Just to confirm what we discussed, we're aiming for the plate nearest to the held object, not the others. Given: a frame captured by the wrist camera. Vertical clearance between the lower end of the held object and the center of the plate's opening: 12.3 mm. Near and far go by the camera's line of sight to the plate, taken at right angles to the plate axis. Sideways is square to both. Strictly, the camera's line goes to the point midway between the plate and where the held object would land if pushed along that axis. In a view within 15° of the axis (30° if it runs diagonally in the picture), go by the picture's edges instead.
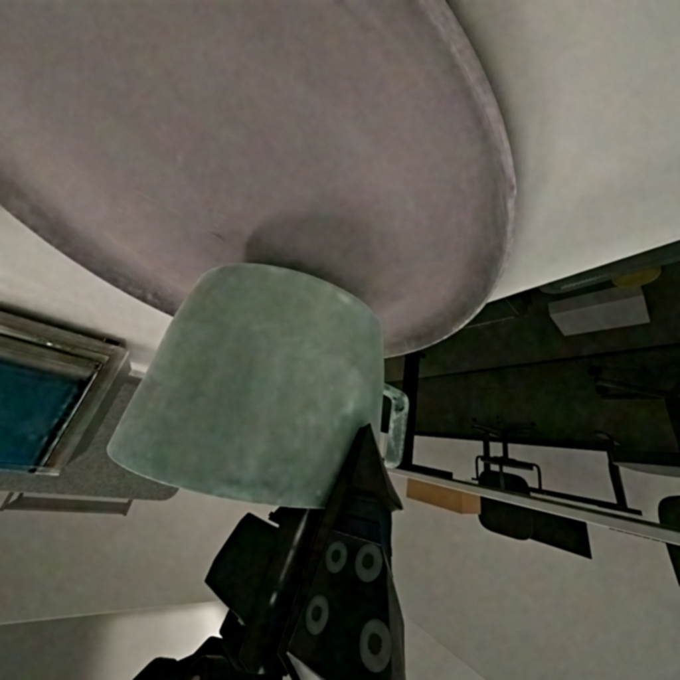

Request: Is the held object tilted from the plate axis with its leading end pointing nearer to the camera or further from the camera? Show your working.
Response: If it were straight, the held object would be seen about 64° from end-on
It's seen about 69° from end-on
Its tail end leans 69 - 64 = 5° further from the camera, so its leading end points nearer to the camera
Answer: Nearer
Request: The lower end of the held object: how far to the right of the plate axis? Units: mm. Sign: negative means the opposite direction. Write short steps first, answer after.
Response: Leading end at (295, 312), plate at (252, 280)
Gap along the axis ≈ 12.3 mm
Pushed straight in, it lands at (299, 296)
Its miss has a component of 50.2 px to the right
Scale that way ≈ 1.65 px/mm
Offset = 50.2 / 1.65 = 30.4 mm
Answer: 30.4
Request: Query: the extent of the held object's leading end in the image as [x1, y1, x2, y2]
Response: [206, 260, 378, 342]
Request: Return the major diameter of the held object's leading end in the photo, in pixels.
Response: 178 px
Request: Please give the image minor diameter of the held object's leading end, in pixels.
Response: 67 px
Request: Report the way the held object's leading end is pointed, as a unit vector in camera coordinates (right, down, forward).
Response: [0.20, -0.93, 0.31]
